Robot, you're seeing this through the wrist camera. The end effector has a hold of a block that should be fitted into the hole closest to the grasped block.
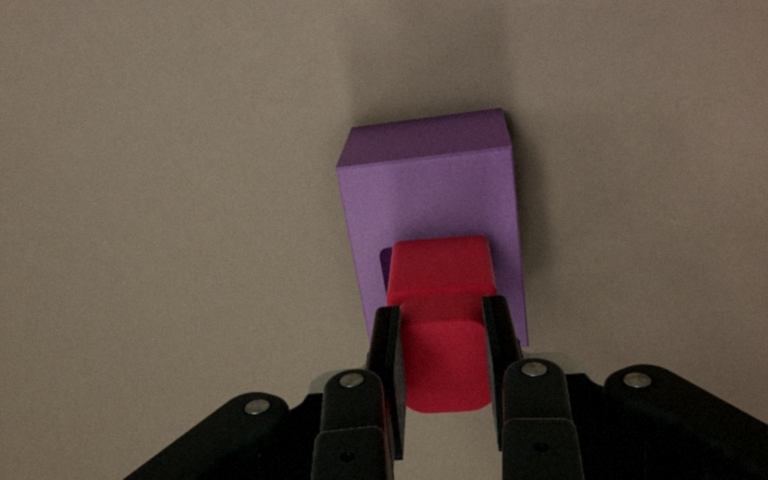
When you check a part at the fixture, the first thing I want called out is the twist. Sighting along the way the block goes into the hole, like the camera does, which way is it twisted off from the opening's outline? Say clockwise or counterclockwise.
clockwise
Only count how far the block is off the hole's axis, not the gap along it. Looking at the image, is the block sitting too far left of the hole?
No
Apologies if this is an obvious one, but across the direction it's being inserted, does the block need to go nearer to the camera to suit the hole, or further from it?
further
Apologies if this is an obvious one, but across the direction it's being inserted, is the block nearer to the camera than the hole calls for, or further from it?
nearer
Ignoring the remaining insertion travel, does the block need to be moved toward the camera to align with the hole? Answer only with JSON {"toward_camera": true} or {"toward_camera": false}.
{"toward_camera": false}
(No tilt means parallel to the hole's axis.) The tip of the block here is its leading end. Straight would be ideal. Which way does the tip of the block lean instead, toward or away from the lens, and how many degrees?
Away from the lens, 5°
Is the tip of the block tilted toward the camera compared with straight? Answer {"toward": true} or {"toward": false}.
{"toward": false}
